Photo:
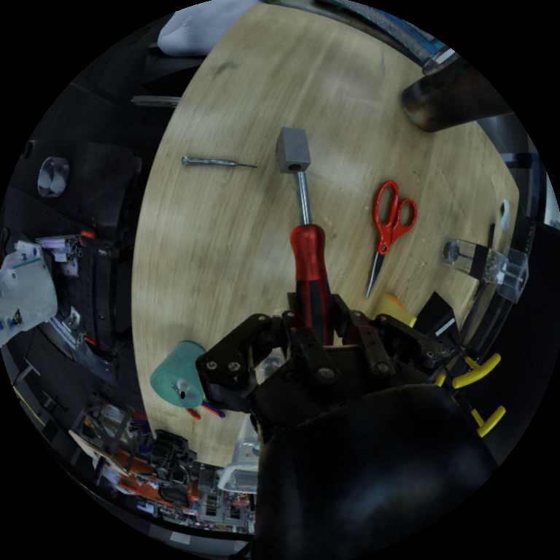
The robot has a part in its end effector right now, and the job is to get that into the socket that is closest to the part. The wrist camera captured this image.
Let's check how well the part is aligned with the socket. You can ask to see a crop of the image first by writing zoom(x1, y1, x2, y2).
zoom(240, 140, 340, 240)
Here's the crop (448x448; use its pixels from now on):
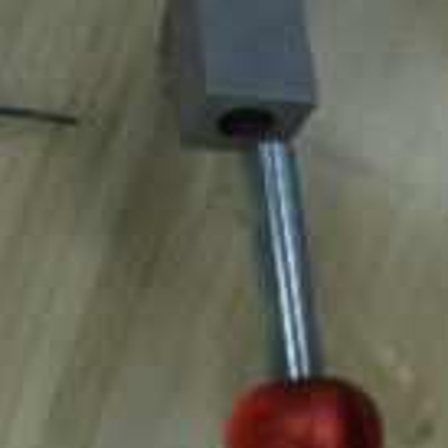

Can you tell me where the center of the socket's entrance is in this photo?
(245,123)

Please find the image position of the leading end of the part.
(266,153)

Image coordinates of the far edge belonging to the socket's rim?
(248,138)

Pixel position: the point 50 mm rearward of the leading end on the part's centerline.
(297,394)

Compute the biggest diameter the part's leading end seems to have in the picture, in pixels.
55 px

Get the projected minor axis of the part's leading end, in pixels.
24 px

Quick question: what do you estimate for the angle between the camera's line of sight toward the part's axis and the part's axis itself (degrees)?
62°

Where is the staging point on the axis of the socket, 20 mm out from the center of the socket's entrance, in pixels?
(256,213)

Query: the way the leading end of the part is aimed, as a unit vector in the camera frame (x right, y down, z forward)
[-0.09, -0.99, -0.04]

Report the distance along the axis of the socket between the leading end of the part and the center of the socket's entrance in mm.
3.4 mm

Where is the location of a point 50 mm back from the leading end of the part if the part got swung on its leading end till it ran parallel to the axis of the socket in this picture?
(294,393)

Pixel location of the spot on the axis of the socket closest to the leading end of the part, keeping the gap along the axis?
(247,138)

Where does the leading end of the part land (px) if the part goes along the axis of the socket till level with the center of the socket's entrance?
(264,138)

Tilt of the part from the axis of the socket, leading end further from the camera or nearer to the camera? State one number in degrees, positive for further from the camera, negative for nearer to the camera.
-2

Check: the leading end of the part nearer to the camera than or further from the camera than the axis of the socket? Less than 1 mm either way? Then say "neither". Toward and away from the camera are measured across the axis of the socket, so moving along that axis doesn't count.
further

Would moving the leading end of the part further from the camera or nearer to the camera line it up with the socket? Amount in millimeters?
nearer, 6.7 mm
